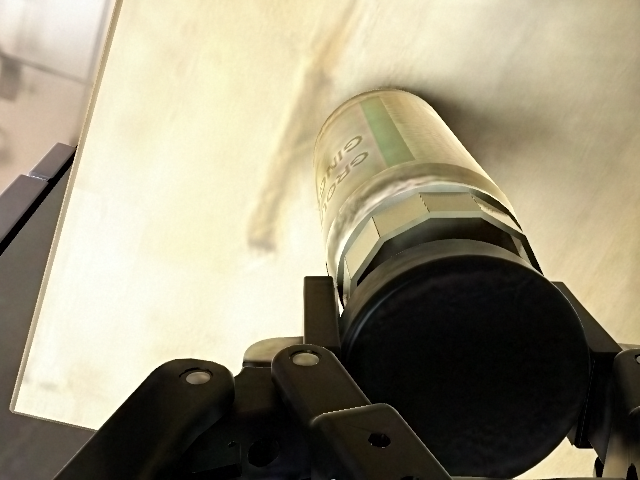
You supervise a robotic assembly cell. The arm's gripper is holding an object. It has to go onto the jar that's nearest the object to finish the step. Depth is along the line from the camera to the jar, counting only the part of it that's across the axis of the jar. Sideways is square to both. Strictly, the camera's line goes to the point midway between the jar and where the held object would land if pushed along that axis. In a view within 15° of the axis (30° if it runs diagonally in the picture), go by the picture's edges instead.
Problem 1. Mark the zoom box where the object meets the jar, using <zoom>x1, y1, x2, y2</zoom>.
<zoom>280, 120, 640, 480</zoom>
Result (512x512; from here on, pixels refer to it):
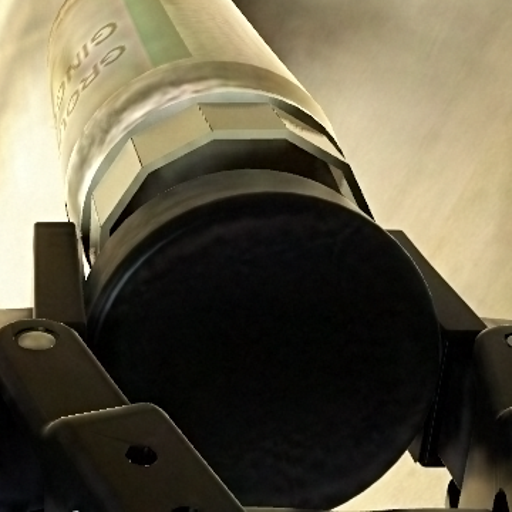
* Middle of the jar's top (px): [235, 258]
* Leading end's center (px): [240, 327]
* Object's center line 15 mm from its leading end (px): [263, 370]
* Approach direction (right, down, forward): [-0.08, -0.42, 0.91]
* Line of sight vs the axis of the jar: 33 degrees
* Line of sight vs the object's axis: 25 degrees
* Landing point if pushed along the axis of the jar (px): [228, 301]
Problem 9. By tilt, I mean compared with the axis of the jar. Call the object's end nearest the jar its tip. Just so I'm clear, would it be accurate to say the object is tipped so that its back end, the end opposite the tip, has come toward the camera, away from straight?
Yes
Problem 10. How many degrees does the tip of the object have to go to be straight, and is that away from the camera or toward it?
12°, toward the camera
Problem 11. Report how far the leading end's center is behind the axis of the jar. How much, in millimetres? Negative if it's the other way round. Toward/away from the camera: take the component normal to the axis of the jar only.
6.7
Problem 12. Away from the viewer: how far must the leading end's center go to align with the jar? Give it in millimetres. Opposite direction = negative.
-6.7
